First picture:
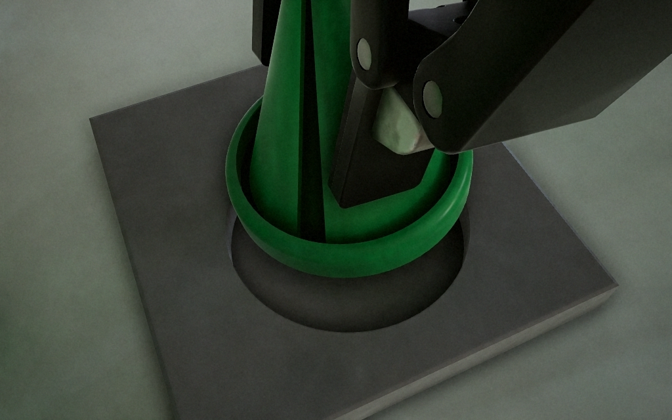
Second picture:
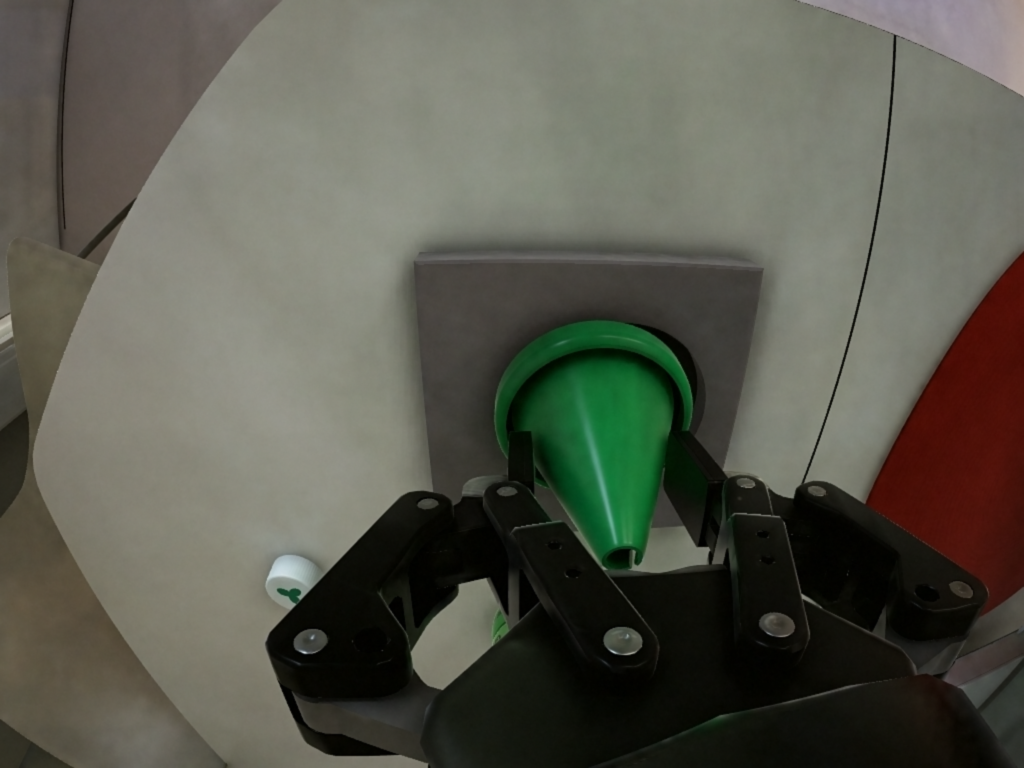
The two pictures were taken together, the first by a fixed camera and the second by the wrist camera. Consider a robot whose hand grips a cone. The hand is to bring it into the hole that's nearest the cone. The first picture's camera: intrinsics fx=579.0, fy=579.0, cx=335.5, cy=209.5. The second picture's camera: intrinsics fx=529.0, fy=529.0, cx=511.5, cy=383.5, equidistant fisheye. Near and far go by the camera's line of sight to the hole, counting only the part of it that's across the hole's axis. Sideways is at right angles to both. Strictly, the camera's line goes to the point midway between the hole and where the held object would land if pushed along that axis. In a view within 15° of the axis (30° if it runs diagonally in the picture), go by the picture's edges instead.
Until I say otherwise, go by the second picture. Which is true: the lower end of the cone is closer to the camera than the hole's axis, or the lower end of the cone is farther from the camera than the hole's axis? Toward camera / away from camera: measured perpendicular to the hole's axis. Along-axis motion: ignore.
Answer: Closer
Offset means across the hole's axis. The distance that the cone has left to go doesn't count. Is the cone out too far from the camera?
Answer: No
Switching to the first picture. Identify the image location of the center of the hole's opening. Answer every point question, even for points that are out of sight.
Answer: (347, 217)
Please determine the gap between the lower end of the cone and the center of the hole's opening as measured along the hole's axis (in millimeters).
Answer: 6.6 mm
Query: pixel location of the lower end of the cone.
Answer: (349, 170)
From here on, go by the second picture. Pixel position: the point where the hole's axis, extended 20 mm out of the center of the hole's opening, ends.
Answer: (627, 440)
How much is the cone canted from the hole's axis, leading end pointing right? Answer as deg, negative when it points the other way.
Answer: 3
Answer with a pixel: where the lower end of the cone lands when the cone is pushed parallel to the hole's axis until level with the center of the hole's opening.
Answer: (590, 398)
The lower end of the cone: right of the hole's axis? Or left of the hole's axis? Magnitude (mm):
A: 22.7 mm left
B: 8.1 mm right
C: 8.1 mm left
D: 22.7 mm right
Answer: C
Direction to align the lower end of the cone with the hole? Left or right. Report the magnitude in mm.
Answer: Right, 8.1 mm
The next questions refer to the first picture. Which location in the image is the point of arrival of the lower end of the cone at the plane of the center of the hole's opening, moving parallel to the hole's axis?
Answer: (349, 183)
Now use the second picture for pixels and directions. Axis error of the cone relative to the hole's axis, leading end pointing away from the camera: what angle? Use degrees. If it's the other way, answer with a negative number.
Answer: -5
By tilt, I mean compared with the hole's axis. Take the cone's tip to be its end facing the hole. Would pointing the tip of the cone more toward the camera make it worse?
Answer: Yes
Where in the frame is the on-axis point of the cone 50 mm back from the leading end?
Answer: (613, 509)
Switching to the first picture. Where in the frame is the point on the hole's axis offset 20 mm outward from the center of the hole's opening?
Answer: (347, 175)
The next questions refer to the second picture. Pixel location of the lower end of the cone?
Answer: (592, 407)
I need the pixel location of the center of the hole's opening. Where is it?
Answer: (616, 411)
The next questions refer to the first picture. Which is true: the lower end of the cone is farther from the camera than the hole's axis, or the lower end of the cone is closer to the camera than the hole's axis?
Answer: Farther
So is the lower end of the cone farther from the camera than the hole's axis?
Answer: Yes
